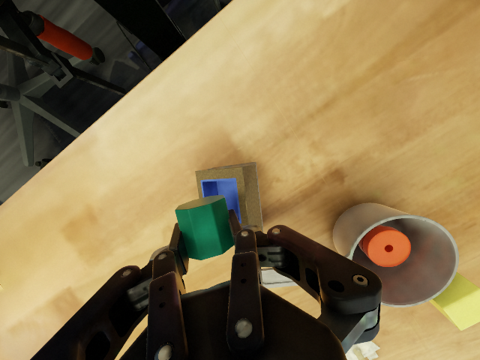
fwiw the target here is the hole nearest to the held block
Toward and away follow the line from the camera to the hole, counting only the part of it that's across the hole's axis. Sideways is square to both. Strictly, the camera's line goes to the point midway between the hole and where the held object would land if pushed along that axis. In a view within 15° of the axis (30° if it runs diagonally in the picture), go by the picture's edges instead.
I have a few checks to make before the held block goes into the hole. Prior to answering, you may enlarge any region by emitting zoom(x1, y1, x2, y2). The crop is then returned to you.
zoom(190, 160, 310, 280)
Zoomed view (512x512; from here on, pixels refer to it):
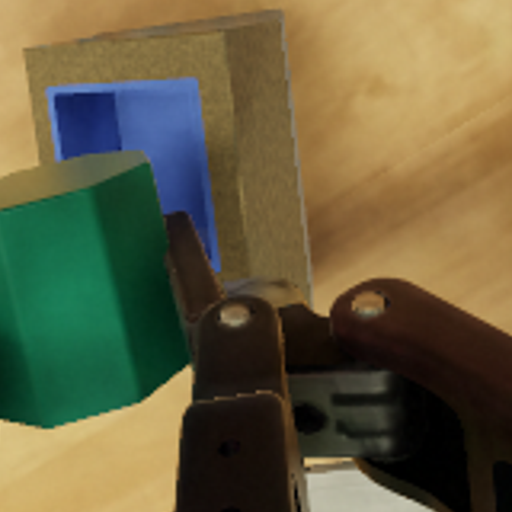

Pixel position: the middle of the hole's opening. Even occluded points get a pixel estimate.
(129, 175)

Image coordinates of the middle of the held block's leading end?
(136, 239)

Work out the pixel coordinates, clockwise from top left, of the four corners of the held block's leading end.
(83, 153), (149, 147), (191, 329), (125, 323)

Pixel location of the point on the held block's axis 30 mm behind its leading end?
(23, 301)

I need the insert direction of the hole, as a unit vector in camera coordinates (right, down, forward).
[0.52, -0.16, 0.84]

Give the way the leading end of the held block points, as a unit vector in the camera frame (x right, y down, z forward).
[0.58, -0.21, 0.79]

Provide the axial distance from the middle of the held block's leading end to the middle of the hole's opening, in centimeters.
1.6 cm

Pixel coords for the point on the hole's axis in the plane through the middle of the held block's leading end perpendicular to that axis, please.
(83, 194)

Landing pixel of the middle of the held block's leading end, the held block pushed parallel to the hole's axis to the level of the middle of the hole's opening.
(179, 216)

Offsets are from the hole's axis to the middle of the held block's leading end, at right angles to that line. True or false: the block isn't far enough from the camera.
True

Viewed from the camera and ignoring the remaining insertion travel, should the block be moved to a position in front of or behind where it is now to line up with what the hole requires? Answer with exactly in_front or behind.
behind

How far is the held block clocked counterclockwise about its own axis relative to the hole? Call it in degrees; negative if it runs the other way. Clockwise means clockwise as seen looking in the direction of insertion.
5.0

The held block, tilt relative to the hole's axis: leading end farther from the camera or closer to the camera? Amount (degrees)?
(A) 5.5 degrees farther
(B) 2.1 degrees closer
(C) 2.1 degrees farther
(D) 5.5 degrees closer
D

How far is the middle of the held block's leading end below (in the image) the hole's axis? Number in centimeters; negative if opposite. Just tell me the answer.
1.3

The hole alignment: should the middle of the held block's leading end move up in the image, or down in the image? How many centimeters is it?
Up, 1.3 cm
